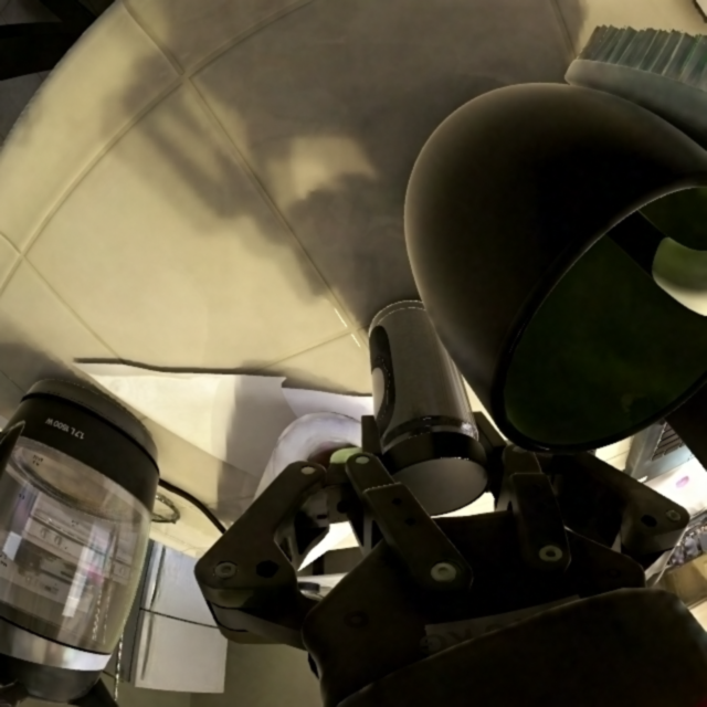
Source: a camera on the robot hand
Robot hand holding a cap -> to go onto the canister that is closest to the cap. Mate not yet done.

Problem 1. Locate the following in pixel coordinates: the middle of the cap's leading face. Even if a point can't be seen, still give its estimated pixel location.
[431, 466]
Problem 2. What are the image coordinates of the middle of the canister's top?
[429, 452]
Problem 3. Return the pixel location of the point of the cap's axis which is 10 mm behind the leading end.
[434, 487]
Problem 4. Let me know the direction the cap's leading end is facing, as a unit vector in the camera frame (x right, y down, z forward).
[0.00, -0.60, 0.80]
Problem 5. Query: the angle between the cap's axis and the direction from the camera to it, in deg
56°
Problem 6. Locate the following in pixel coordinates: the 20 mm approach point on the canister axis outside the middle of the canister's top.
[436, 495]
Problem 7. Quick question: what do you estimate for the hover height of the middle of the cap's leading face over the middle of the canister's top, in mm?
6.9 mm
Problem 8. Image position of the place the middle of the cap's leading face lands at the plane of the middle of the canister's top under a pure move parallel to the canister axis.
[428, 452]
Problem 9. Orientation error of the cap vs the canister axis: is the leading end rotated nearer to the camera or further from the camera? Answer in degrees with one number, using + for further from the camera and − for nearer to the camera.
7
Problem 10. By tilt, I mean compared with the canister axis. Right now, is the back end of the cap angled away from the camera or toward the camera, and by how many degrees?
Toward the camera, 7 degrees
